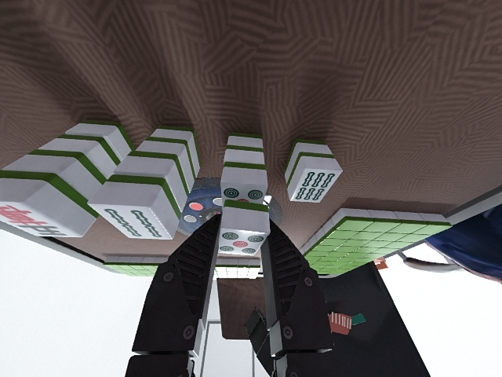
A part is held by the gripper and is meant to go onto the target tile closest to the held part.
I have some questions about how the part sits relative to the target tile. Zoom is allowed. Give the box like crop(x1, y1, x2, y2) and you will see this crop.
crop(180, 160, 290, 270)
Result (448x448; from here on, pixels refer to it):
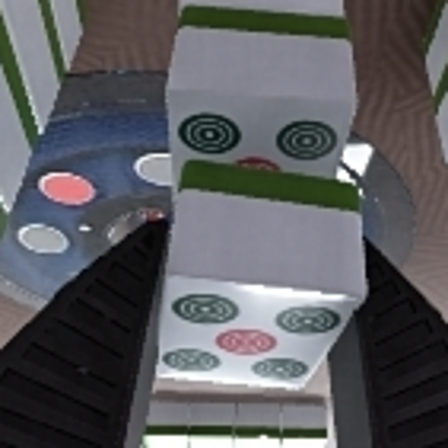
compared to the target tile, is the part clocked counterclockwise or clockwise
clockwise
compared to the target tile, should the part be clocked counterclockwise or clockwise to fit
counterclockwise
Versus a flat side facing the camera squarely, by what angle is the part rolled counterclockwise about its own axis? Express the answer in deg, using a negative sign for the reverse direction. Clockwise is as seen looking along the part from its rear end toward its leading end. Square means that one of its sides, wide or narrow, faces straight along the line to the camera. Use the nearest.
-8
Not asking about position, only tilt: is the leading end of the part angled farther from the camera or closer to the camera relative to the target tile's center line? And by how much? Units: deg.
1° farther
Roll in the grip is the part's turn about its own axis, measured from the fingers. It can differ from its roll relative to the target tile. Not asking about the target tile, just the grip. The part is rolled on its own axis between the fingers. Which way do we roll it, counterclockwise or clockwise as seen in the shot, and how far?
Counterclockwise, 5°
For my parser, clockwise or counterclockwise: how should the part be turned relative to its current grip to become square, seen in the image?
counterclockwise
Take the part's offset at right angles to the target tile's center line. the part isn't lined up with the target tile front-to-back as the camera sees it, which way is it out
back, away from the camera
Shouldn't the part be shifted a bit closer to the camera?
Yes
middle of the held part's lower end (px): (252, 232)
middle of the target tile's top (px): (254, 175)
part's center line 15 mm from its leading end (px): (249, 294)
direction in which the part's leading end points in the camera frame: [0.01, -0.73, 0.68]
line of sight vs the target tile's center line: 54°
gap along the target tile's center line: 4.1 mm
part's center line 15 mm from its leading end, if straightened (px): (249, 295)
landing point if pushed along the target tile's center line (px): (253, 217)
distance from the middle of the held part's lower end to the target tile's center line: 16.1 mm
